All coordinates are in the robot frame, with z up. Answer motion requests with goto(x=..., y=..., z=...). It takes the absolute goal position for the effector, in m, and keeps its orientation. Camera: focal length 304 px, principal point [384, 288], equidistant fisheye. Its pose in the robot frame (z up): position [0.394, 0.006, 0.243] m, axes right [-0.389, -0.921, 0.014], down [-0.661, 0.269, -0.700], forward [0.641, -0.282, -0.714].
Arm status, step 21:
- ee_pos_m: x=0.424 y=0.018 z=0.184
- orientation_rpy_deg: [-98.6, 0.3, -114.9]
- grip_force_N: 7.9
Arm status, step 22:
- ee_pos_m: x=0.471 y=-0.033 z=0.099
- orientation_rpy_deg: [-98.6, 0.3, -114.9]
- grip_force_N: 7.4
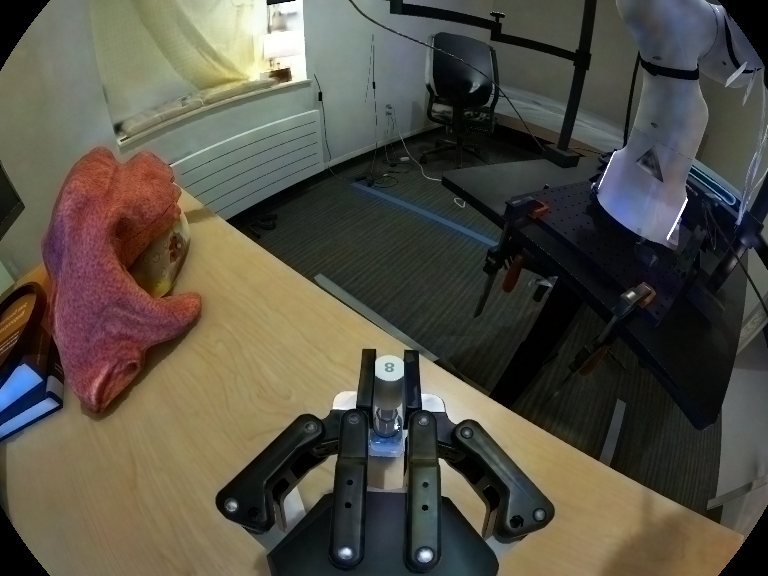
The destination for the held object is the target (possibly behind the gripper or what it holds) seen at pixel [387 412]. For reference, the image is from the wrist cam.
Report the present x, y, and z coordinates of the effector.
x=0.471 y=-0.033 z=0.099

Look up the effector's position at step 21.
x=0.424 y=0.018 z=0.184

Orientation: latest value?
[-98.6, 0.3, -114.9]

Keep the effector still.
goto(x=0.471, y=-0.033, z=0.099)

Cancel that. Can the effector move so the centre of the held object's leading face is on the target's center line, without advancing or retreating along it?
goto(x=0.468, y=-0.032, z=0.099)
